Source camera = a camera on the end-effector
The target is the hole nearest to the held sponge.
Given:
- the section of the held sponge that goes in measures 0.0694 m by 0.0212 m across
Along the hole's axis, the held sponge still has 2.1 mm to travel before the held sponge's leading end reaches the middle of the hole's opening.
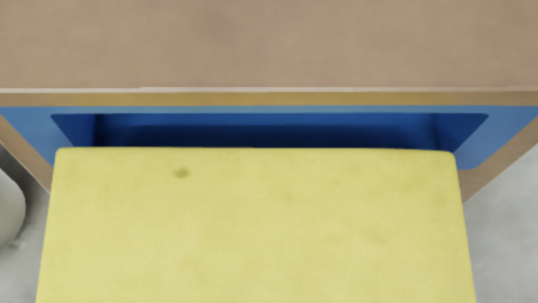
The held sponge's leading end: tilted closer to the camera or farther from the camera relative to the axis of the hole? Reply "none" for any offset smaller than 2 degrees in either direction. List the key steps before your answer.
If it were straight, the held sponge would be seen about 69° from end-on
It's seen about 70° from end-on
Its back end leans 70 - 69 = 1° farther from the camera, so its leading end points closer to the camera
Answer: none

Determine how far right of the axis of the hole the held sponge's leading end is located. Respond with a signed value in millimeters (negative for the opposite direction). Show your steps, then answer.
Leading end at x=252, y=165, hole at x=266, y=142
Gap along the axis ≈ 2.1 mm
Pushed straight in, it lands at x=252, y=155
Its miss has a component of 13.8 px left
Scale that way ≈ 5.36 px/mm
Offset = 13.8 / 5.36 = 2.6 mm
Answer: -2.6

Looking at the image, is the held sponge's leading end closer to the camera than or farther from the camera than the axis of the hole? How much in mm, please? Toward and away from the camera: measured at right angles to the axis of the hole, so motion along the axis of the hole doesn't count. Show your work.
Leading end at x=252, y=165, hole at x=266, y=142
Gap along the axis ≈ 2.1 mm
Pushed straight in, it lands at x=252, y=155
Its miss has a component of 12.6 px farther from the camera
Scale that way ≈ 2.09 px/mm
Offset = 12.6 / 2.09 = 6.0 mm
Answer: 6.0 mm farther

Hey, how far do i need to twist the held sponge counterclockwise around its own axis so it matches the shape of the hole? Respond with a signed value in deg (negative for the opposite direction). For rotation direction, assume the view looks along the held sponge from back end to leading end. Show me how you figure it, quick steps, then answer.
Across its leading end, its midline runs from x=72, y=165 to x=435, y=166
Matched to the hole, that would run from x=72, y=164 to x=434, y=166
So it's rolled about 0°
Answer: 0
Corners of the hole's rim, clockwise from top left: x=49, y=113, x=492, y=112, x=443, y=165, x=85, y=166
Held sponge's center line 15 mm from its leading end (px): x=253, y=244
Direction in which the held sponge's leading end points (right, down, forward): [0.01, -0.92, 0.40]
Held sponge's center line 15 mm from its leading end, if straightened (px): x=254, y=243
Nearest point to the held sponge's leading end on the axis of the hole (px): x=266, y=153
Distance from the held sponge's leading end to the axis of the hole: 6.5 mm
